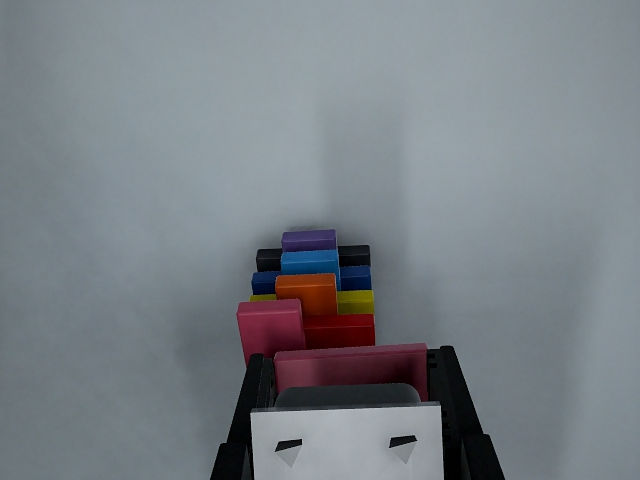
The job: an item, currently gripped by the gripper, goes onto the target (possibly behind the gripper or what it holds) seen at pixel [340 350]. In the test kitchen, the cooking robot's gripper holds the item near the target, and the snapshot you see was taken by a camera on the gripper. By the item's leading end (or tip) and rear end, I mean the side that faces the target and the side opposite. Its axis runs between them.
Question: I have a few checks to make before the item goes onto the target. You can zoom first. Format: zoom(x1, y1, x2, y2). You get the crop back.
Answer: zoom(260, 200, 490, 430)
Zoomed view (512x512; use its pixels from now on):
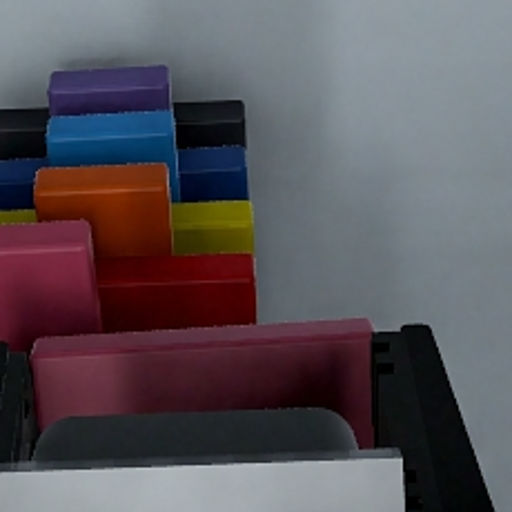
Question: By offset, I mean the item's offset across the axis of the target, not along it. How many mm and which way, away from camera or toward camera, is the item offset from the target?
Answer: 12 mm toward the camera.
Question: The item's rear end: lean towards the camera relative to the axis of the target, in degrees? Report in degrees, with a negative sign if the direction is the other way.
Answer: 19.5
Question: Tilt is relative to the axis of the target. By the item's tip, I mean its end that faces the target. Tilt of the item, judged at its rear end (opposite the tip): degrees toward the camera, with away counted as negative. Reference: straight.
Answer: 19.5°
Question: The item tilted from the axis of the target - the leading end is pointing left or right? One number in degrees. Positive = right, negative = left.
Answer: 0.3
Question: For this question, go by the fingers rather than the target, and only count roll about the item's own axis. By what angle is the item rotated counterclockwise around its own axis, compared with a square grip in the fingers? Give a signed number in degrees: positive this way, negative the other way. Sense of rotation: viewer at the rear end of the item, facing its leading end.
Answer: 1.3
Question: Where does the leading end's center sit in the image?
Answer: [207, 398]
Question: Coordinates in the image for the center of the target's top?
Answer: [180, 333]
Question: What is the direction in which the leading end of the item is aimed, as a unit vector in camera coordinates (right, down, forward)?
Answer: [0.04, -0.19, 0.98]
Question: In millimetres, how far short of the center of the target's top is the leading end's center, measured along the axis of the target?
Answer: 27 mm
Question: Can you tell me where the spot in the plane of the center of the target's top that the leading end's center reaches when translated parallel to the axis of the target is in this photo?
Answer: [204, 270]
